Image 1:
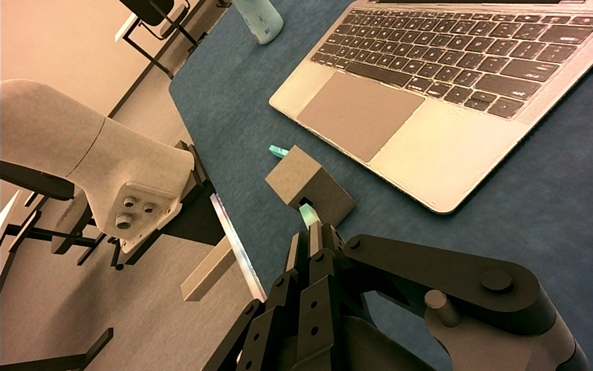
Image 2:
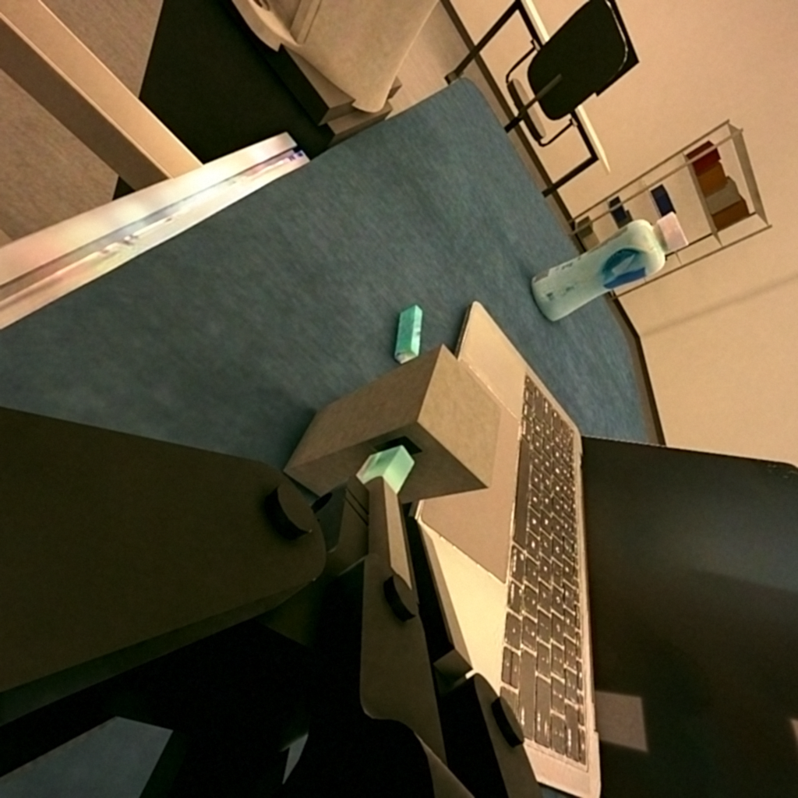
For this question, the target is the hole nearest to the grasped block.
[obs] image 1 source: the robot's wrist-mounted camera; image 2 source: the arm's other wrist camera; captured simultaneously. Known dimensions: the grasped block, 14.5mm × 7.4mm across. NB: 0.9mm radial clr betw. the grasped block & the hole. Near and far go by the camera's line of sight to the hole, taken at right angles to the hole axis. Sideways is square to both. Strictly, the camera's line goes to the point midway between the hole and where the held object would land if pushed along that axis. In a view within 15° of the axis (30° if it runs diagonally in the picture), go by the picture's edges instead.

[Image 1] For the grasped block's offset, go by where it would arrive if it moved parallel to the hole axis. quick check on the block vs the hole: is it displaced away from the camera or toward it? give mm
toward the camera, 1.0 mm
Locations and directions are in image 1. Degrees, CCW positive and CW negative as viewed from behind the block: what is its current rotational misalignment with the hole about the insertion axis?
-2.9°
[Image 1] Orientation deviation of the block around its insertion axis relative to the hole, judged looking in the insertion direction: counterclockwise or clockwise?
clockwise
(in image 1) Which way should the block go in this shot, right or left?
It should go right.
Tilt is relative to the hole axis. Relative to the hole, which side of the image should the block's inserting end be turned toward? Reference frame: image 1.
Left
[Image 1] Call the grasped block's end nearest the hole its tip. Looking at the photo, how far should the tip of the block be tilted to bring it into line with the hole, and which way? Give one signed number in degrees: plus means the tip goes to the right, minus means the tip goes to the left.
-15.5°
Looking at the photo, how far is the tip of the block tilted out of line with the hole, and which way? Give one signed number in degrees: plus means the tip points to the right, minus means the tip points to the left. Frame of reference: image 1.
15.5°
